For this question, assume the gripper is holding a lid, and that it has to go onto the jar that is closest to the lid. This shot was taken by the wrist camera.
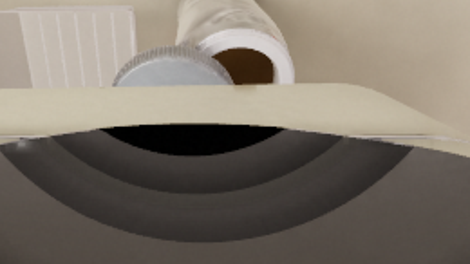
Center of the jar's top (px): [237, 86]
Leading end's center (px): [172, 101]
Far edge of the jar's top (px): [240, 132]
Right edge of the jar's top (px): [294, 81]
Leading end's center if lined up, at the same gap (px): [238, 90]
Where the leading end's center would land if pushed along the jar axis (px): [173, 97]
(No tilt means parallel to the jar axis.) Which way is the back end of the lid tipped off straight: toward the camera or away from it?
The back end is tipped away from the camera.
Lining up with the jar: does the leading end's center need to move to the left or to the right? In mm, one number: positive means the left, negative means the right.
-26.2
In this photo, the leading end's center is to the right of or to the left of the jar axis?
Left
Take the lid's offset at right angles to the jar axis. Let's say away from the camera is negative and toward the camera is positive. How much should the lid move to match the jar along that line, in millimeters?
+2.5 mm
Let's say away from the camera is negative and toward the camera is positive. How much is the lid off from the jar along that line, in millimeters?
-2.5 mm
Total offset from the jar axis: 26.4 mm
